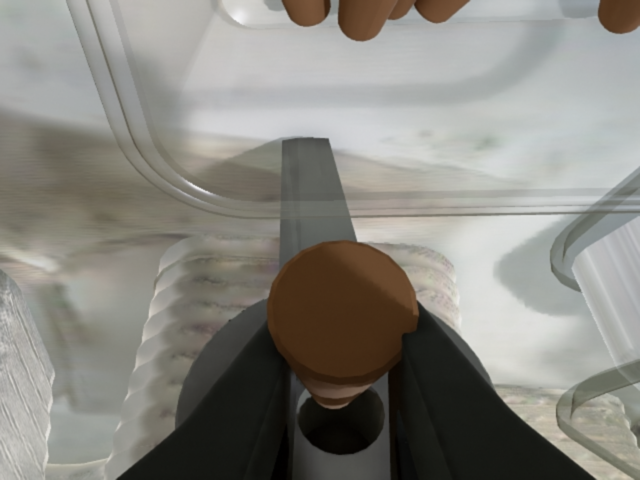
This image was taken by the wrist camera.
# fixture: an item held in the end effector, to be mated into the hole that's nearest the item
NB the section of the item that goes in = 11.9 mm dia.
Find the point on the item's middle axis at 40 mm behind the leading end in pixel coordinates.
(342,307)
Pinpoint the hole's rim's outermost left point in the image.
(296,407)
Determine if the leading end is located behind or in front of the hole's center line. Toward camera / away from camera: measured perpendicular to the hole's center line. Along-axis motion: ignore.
Behind
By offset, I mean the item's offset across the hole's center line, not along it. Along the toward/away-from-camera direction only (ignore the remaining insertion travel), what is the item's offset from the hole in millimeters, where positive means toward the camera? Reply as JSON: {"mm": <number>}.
{"mm": -4}
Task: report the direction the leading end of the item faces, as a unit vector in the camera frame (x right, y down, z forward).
[-0.01, 0.41, 0.91]
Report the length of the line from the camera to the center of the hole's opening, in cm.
11.9 cm
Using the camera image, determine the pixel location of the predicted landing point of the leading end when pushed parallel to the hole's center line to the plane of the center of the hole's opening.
(332,388)
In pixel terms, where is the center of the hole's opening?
(340,412)
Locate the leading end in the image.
(333,386)
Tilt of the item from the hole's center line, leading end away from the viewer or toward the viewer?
Away
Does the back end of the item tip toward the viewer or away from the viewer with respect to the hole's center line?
Toward
